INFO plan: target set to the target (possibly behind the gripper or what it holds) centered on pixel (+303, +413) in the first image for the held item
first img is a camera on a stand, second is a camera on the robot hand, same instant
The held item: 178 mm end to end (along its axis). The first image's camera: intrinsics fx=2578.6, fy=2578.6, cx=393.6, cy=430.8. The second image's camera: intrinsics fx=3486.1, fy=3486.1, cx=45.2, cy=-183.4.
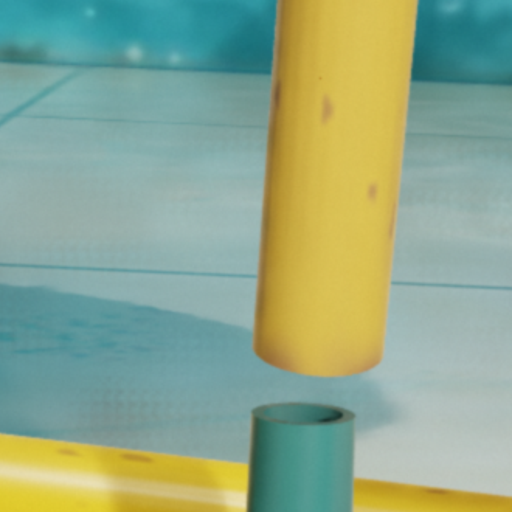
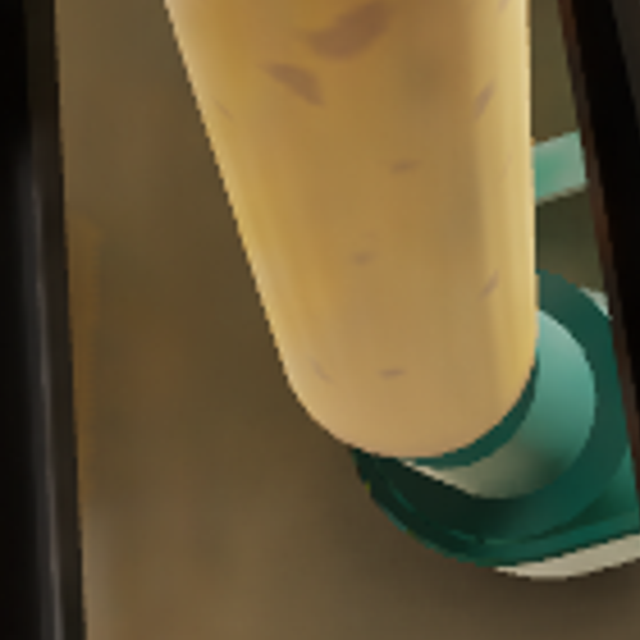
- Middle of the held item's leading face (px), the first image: (317, 349)
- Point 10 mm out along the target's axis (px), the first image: (305, 347)
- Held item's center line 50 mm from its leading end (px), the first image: (345, 22)
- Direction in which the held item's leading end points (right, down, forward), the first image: [-0.09, 0.90, 0.43]
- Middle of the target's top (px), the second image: (440, 369)
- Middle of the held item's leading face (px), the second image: (407, 330)
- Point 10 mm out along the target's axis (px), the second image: (410, 354)
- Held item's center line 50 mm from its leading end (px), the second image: (373, 141)
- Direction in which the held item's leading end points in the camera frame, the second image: [0.14, 0.37, 0.92]
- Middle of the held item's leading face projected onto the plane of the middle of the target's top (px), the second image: (436, 346)
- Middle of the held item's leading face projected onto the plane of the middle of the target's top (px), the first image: (315, 414)

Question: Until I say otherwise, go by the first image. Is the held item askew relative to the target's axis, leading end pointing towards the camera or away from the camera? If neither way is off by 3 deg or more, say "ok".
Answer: Away

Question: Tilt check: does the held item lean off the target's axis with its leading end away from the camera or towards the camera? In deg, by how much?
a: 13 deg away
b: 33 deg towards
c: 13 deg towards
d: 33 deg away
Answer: a

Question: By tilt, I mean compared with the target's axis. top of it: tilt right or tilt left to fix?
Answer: left

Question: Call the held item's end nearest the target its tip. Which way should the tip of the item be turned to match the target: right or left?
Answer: Right

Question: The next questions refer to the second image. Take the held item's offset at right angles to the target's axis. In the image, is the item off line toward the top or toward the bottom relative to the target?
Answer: Toward the top
